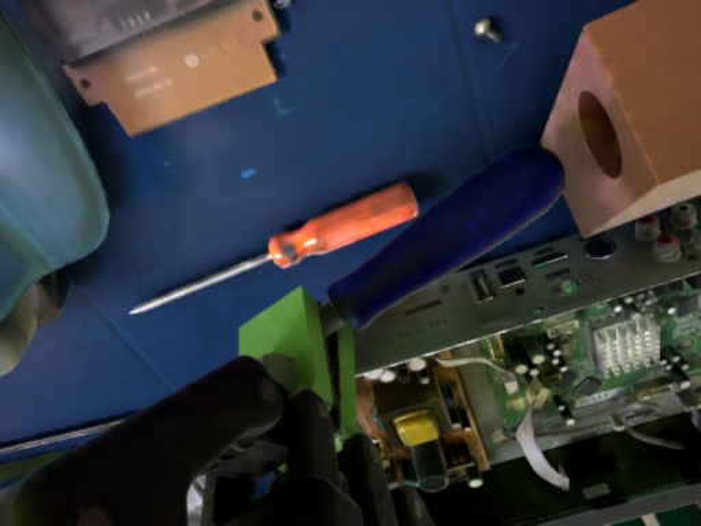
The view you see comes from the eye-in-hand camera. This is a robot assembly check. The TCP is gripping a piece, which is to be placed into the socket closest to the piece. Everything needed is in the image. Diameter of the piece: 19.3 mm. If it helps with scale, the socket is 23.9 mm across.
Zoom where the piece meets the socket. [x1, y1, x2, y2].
[270, 0, 690, 420]
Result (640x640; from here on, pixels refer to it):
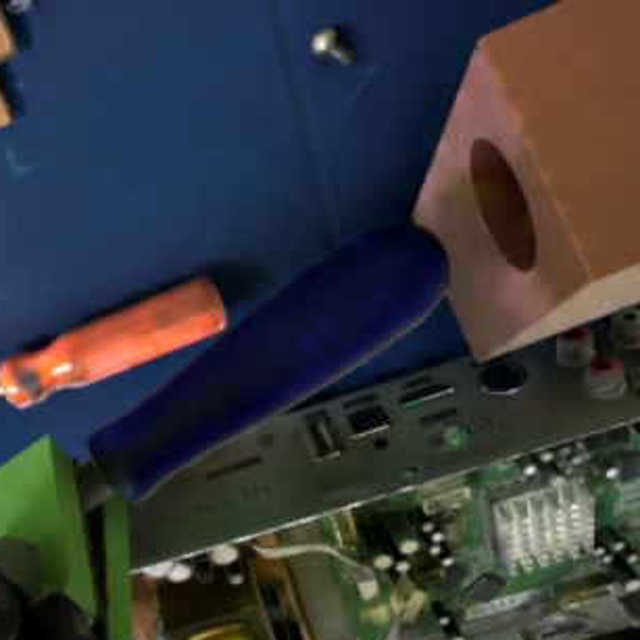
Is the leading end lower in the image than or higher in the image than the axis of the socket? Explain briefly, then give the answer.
Leading end at (435, 244), socket at (501, 206)
Gap along the axis ≈ 12.0 mm
Pushed straight in, it lands at (505, 216)
Its miss has a component of 11.1 px toward the bottom of the picture
Scale that way ≈ 5.95 px/mm
Offset = 11.1 / 5.95 = 1.9 mm
Final answer: Lower
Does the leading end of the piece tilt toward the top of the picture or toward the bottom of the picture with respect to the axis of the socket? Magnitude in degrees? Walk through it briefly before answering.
Leading end at (435, 244)
50 mm back along its center line: (196, 411)
If it were straight, that would be at (165, 353)
The difference has a component of 64.4 px toward the bottom of the picture
At about 5.54 px/mm, that's 64.4 / 5.54 = 11.6 mm
Its back end leans asin(11.6 / 50) = 13° that way, so its leading end points toward the top of the picture
Final answer: Up, 13°
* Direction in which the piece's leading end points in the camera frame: [0.81, -0.57, -0.15]
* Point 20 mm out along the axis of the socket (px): (386, 253)
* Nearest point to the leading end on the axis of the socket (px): (431, 234)
